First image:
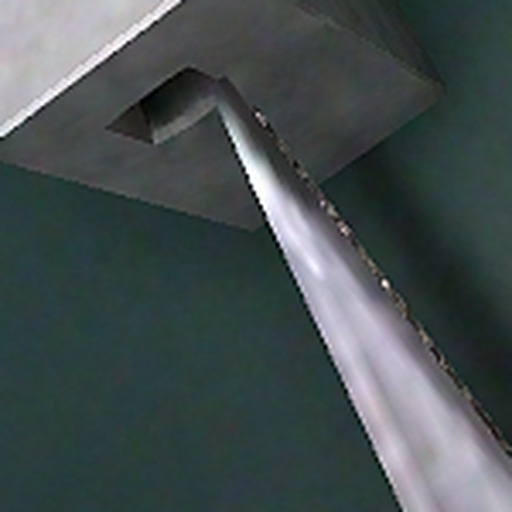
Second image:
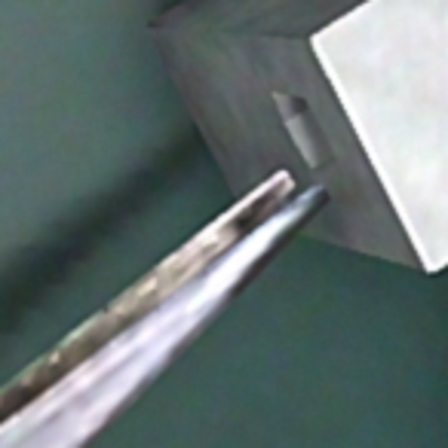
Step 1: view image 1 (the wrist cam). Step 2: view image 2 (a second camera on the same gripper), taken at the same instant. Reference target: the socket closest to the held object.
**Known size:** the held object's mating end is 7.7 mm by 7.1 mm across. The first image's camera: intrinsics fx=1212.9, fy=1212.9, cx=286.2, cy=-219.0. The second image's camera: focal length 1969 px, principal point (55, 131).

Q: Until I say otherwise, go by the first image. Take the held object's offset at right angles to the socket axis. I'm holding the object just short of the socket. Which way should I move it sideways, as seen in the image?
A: Left.
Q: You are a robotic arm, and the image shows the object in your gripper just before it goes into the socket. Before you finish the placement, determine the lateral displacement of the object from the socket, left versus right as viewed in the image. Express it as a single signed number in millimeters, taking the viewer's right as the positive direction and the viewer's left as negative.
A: +4.7 mm
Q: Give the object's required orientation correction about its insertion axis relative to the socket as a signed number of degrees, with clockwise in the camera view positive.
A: -12°
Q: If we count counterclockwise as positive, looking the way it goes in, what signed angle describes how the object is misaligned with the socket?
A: -12°
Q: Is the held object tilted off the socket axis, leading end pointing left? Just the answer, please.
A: yes
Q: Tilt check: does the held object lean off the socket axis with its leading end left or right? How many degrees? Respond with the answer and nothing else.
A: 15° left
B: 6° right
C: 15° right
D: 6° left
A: D
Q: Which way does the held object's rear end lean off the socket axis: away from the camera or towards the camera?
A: towards
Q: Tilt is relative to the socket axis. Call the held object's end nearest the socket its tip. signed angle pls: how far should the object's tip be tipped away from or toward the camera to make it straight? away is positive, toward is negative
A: -6°
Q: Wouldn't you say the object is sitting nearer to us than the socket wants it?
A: Yes
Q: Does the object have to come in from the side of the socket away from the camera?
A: No
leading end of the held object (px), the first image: (234, 98)
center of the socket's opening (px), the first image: (172, 108)
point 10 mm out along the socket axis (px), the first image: (217, 221)
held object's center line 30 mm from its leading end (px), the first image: (448, 457)
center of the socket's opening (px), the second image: (306, 133)
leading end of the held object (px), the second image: (306, 184)
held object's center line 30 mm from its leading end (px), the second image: (69, 394)
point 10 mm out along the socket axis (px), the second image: (219, 189)
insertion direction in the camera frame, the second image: [0.83, -0.51, 0.23]
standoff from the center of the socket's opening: 1.9 mm
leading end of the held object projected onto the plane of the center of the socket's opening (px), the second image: (321, 174)
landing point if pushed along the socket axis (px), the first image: (226, 79)
